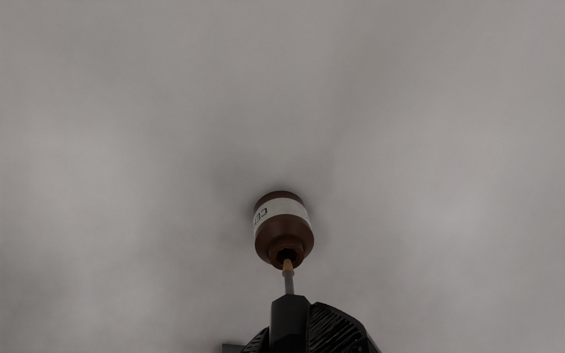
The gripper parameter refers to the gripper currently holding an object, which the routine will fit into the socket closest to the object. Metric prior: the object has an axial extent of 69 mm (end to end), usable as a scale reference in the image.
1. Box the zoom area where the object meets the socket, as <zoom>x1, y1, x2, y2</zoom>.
<zoom>230, 210, 330, 310</zoom>
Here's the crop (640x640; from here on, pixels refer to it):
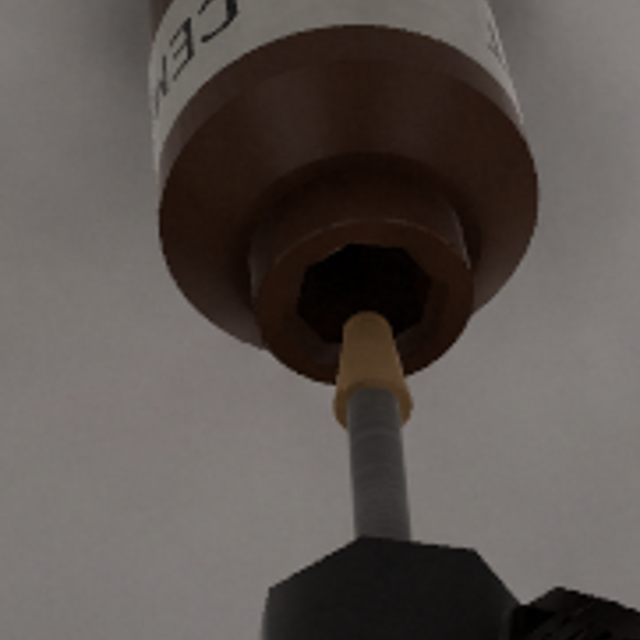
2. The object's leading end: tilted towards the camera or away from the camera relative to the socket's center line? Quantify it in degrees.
away, 6 degrees
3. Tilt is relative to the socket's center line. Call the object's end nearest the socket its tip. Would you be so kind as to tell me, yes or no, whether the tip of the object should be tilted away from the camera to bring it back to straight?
No
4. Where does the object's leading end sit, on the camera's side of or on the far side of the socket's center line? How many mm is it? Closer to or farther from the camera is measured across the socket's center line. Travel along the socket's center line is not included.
0 mm
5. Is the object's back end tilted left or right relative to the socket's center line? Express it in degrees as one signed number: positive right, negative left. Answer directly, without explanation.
-3
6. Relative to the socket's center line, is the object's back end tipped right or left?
left
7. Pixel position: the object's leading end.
(366, 321)
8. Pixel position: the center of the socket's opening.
(365, 306)
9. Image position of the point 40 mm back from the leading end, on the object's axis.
(389, 614)
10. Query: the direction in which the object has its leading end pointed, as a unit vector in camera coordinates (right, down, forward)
[-0.04, -0.40, 0.91]
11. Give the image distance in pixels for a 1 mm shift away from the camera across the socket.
7.6
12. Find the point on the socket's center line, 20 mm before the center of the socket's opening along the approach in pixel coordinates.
(390, 453)
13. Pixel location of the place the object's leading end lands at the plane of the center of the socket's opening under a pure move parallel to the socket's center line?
(363, 303)
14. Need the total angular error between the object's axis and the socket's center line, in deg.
7 degrees
